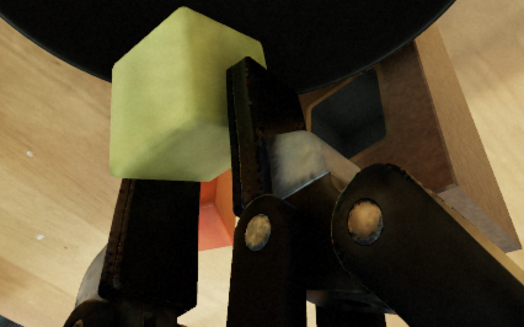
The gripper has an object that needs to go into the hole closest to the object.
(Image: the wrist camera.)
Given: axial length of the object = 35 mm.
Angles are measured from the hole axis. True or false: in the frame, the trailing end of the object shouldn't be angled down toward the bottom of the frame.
True
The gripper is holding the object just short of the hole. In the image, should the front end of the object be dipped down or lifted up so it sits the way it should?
down
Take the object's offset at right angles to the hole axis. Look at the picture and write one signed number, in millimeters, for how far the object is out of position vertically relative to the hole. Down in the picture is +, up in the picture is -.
+19 mm
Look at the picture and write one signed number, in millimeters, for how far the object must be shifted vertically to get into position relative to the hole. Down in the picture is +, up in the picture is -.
-19 mm
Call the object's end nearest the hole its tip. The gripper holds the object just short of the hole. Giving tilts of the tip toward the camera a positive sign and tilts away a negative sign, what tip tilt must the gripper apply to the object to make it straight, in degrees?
+24°
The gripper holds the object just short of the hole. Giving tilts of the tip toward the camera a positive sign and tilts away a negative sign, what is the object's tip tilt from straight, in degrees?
-24°
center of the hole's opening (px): [344, 120]
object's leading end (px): [236, 109]
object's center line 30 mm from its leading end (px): [158, 89]
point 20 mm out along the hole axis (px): [306, 86]
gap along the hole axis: 35 mm
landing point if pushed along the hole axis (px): [312, 170]
